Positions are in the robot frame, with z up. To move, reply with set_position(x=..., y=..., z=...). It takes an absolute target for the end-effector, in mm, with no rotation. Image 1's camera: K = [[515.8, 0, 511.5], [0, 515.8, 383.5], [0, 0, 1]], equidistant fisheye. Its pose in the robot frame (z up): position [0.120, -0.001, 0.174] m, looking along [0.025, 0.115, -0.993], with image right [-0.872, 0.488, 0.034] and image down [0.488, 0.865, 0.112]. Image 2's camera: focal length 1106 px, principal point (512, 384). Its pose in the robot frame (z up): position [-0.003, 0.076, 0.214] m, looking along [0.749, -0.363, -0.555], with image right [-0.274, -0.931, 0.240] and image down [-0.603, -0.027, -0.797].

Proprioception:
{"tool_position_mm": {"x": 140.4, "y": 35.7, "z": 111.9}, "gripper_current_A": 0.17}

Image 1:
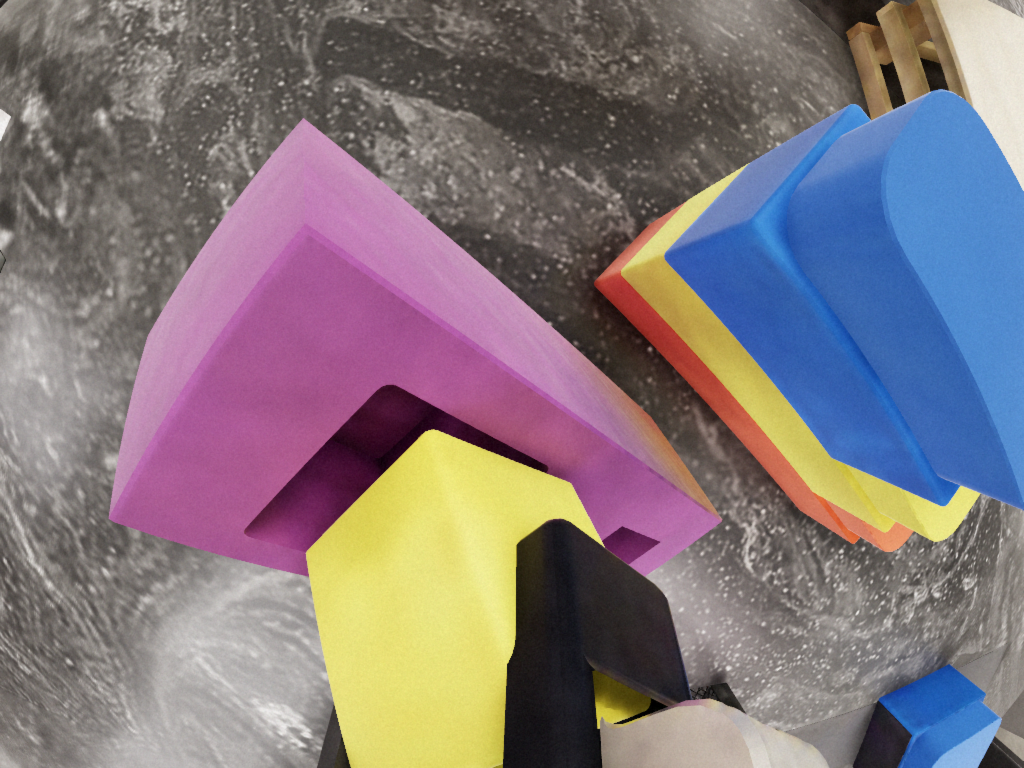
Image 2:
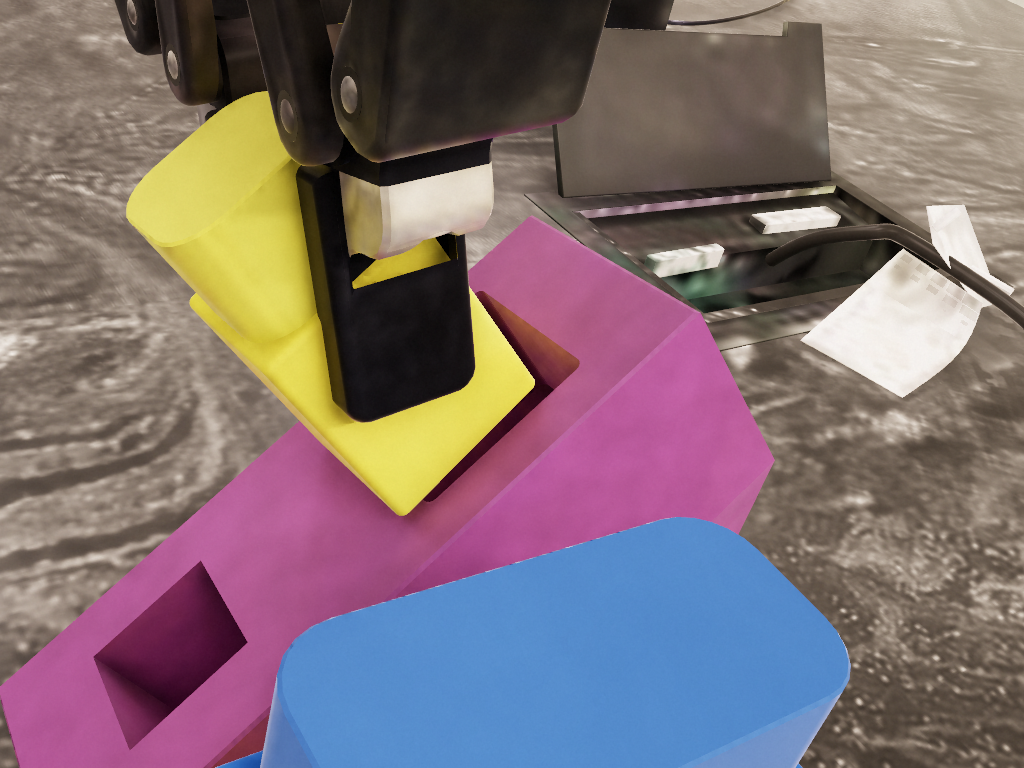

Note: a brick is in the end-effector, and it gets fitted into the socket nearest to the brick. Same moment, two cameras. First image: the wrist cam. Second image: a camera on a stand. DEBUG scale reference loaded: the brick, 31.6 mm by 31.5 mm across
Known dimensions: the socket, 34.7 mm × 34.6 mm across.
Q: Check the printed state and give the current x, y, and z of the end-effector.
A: {"x": 140.4, "y": 35.7, "z": 111.9}
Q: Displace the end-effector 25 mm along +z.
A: set_position(x=140.4, y=35.7, z=136.9)
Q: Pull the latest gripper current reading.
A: 0.17 A
